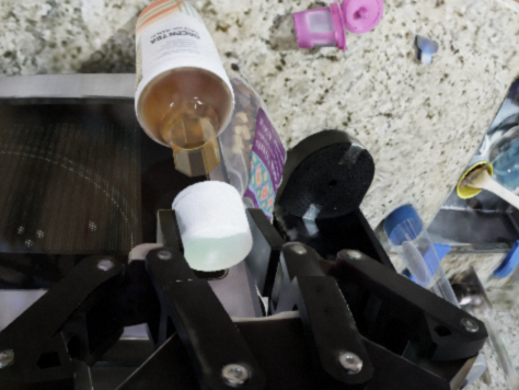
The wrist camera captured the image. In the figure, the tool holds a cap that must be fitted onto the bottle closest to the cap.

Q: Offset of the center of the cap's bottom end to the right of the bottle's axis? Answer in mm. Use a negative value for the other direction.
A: -0.1

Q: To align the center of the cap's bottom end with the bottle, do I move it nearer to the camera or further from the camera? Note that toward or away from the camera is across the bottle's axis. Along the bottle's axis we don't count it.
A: Further

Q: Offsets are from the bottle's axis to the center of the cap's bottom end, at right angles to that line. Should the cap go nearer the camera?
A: No

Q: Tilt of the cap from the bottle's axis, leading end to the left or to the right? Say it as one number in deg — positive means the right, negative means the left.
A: 1.5

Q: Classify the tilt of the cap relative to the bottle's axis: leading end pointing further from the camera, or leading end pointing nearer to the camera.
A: Nearer

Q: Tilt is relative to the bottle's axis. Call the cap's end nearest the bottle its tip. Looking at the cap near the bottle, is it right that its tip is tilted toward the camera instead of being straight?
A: Yes

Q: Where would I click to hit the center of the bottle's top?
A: (197, 158)

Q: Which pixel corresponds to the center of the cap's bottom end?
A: (206, 206)

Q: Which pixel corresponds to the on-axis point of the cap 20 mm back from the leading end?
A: (212, 243)

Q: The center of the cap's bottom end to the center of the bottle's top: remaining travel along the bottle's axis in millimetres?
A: 44.0 mm

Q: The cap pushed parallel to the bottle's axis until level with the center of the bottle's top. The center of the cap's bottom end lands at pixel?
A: (194, 146)

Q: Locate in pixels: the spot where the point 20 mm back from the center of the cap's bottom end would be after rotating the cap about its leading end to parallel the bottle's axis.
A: (212, 241)
